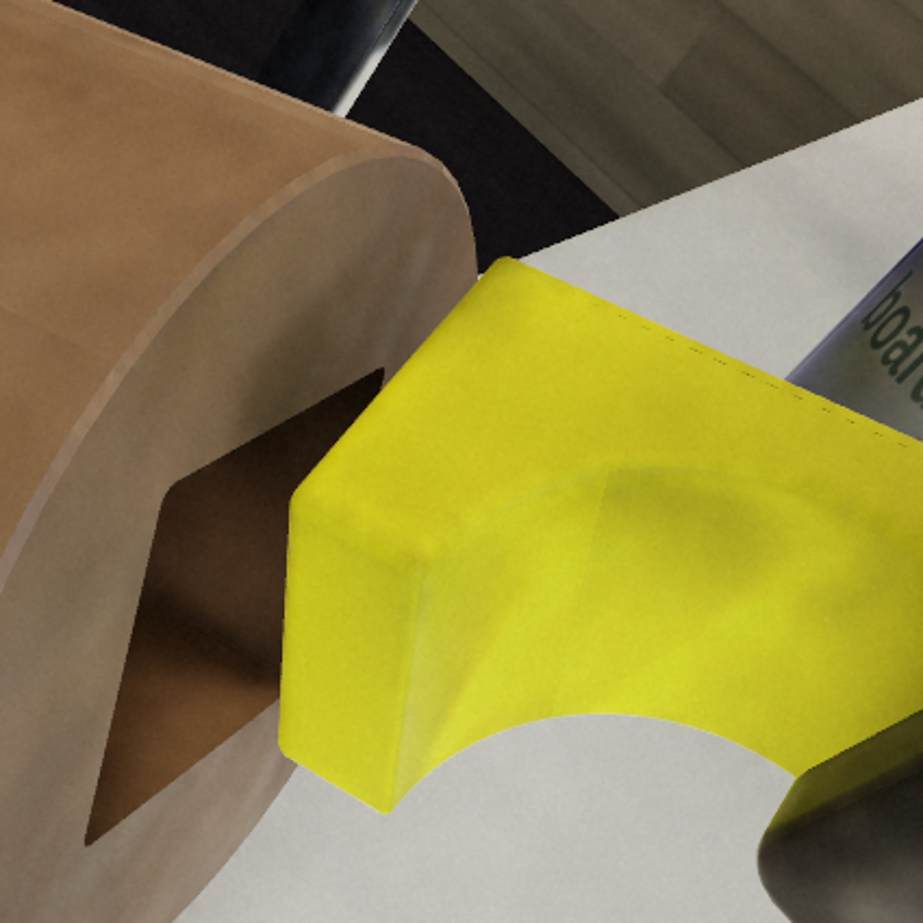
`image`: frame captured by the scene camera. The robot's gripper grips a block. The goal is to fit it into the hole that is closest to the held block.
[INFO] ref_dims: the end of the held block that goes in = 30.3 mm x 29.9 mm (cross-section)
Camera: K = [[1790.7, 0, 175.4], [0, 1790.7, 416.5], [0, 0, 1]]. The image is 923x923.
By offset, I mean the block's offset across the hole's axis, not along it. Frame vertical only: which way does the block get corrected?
Toward the bottom
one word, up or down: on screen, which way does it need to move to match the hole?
down
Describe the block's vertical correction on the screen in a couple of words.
Move it down
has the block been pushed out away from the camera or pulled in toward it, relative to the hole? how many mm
pulled in toward the camera, 5 mm
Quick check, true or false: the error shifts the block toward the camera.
True
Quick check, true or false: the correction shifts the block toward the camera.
False
